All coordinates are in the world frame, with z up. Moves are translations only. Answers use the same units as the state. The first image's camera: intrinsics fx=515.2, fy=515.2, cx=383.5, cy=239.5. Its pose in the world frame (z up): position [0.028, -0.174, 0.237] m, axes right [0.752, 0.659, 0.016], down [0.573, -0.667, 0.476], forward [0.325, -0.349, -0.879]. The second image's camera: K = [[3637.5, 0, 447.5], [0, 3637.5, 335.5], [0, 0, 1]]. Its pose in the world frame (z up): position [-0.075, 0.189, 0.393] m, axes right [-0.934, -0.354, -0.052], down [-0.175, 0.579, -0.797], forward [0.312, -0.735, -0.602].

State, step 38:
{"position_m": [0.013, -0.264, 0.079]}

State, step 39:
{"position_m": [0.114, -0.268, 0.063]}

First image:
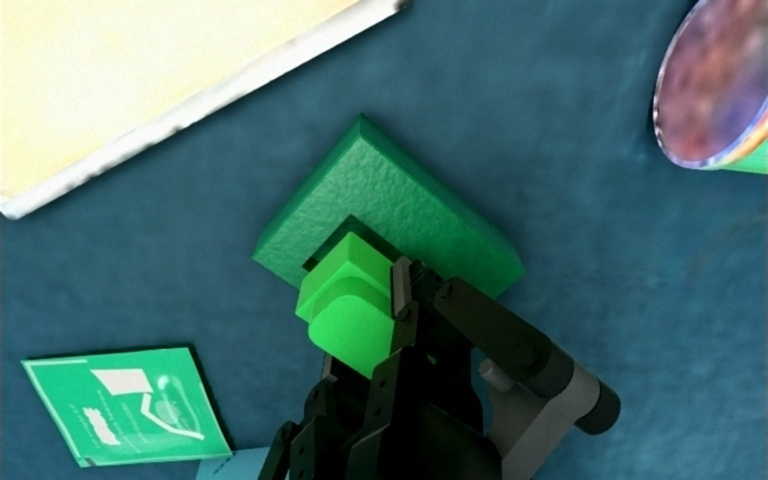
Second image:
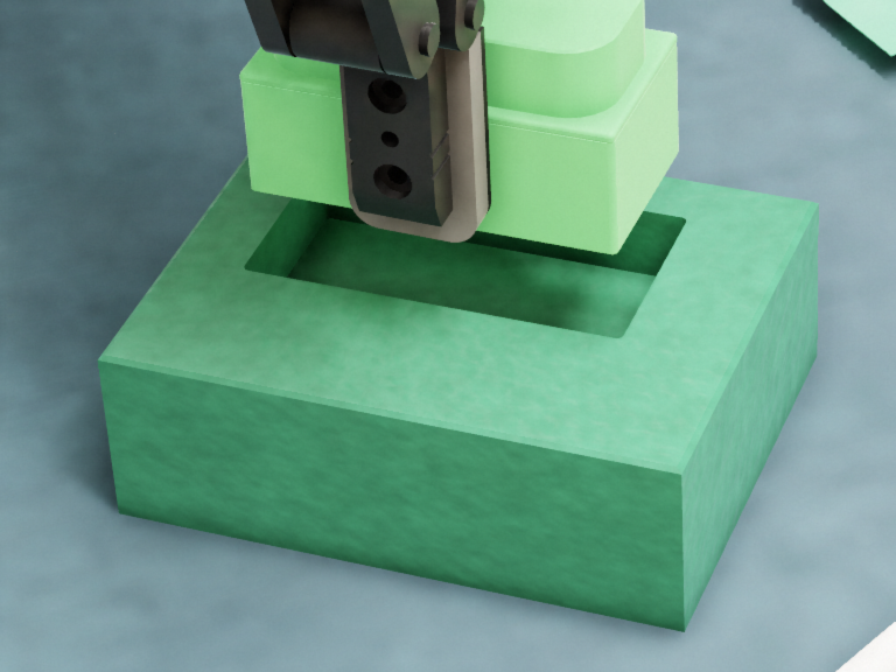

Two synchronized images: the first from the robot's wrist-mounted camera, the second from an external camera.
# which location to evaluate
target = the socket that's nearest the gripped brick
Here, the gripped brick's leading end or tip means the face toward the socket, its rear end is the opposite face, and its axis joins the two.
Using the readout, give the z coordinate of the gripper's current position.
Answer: 0.063

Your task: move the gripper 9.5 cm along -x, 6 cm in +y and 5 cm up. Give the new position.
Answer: [0.019, -0.208, 0.113]

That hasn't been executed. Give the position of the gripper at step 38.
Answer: [0.013, -0.264, 0.079]
